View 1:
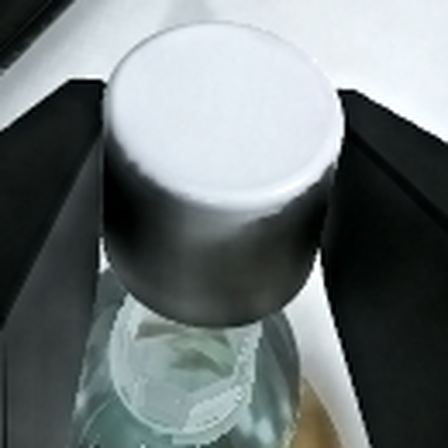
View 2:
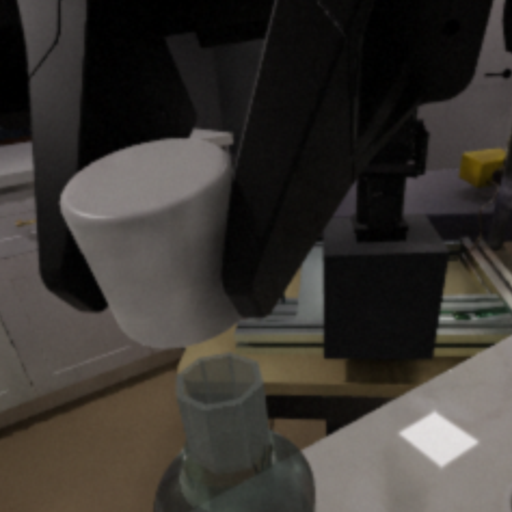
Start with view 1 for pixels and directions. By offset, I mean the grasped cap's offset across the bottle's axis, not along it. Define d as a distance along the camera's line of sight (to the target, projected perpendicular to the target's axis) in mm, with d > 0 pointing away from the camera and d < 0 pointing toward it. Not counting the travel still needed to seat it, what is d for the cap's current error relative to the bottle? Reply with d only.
4.8
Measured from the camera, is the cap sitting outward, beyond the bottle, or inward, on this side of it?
Outward
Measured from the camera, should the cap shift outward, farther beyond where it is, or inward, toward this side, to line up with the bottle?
Inward
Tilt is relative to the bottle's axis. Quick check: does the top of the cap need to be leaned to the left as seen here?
No.
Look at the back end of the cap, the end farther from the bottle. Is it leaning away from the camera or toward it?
Away
